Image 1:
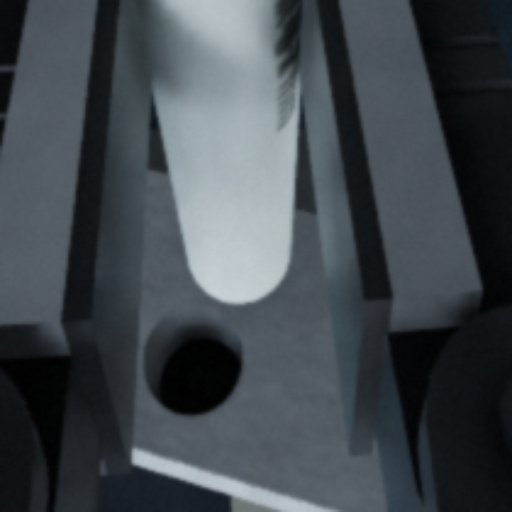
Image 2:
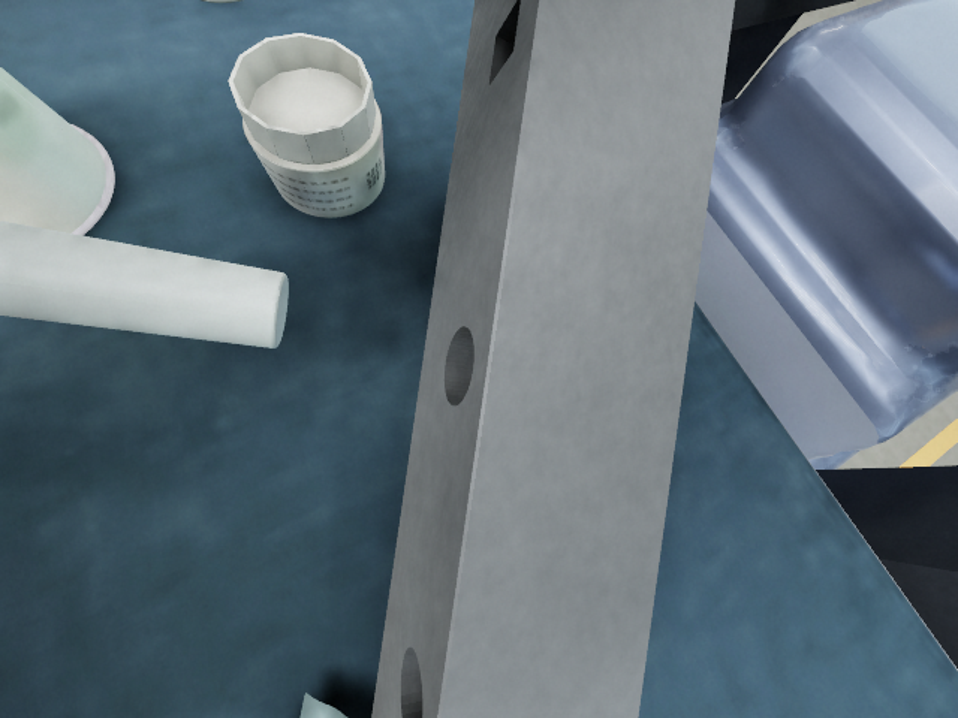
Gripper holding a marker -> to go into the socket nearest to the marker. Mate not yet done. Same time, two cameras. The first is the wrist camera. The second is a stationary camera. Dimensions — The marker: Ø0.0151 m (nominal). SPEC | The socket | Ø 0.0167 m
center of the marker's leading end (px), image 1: (239, 249)
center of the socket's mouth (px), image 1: (192, 358)
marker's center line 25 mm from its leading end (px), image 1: (234, 188)
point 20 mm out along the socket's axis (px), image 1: (184, 335)
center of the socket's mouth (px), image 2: (458, 365)
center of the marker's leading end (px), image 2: (282, 311)
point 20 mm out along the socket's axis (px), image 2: (359, 352)
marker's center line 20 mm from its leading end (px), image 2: (161, 292)
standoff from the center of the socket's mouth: 0.0346 m
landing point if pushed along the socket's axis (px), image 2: (445, 338)
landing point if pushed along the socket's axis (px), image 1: (243, 300)
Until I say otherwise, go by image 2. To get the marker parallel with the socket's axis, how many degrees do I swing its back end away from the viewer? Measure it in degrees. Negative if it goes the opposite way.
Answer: -2.6
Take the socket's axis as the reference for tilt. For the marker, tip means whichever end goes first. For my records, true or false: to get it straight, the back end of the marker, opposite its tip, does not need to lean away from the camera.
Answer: True
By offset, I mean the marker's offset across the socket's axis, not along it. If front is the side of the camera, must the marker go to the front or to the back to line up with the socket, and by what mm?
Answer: To the front, 10.9 mm.
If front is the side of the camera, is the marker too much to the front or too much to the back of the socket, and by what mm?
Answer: Too much to the back, 10.9 mm.
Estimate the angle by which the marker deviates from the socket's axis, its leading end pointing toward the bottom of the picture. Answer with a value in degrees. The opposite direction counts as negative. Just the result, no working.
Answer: -0.7
